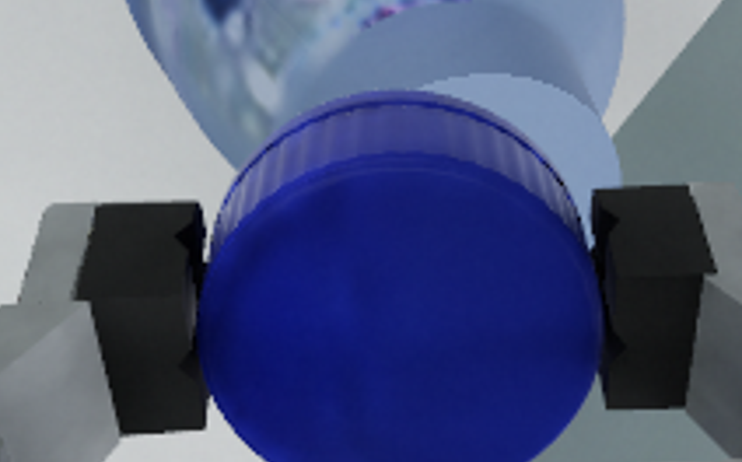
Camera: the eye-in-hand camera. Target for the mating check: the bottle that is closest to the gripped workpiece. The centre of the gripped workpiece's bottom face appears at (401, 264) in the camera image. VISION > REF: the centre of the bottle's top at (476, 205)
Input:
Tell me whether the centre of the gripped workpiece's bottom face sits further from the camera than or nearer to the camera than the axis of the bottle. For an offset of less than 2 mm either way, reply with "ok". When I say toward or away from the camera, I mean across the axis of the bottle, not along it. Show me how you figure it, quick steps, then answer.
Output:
Leading end at (401, 264), bottle at (476, 205)
Gap along the axis ≈ 5.4 mm
Pushed straight on, it lands at (392, 235)
Its miss has a component of 0.3 px further from the camera
Scale that way ≈ 7.02 px/mm
Offset = 0.3 / 7.02 = 0.0 mm
Answer: ok
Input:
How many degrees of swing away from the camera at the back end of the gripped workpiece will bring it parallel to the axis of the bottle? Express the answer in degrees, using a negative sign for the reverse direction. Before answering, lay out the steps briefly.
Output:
Leading end at (401, 264)
10 mm back along its center line: (404, 308)
If it were straight, that would be at (420, 323)
The difference has a component of 18.1 px nearer to the camera
At about 7.25 px/mm, that's 18.1 / 7.25 = 2.5 mm
Its back end leans asin(2.5 / 10) = 14° that way, so its leading end points further from the camera
Answer: 14
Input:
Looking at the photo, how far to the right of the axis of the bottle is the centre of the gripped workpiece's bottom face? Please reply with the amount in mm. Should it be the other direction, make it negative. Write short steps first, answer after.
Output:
Leading end at (401, 264), bottle at (476, 205)
Gap along the axis ≈ 5.4 mm
Pushed straight on, it lands at (392, 235)
Its miss has a component of 89.9 px to the left
Scale that way ≈ 8.95 px/mm
Offset = 89.9 / 8.95 = 10.0 mm
Answer: -10.0
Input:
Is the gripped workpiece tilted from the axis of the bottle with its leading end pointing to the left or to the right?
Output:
right
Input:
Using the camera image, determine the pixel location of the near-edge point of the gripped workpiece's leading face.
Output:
(342, 95)
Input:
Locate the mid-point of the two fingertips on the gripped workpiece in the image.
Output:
(401, 235)
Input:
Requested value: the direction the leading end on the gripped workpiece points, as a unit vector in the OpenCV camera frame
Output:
[-0.12, -0.45, 0.89]
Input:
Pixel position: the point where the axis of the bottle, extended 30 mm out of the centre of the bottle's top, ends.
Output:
(550, 385)
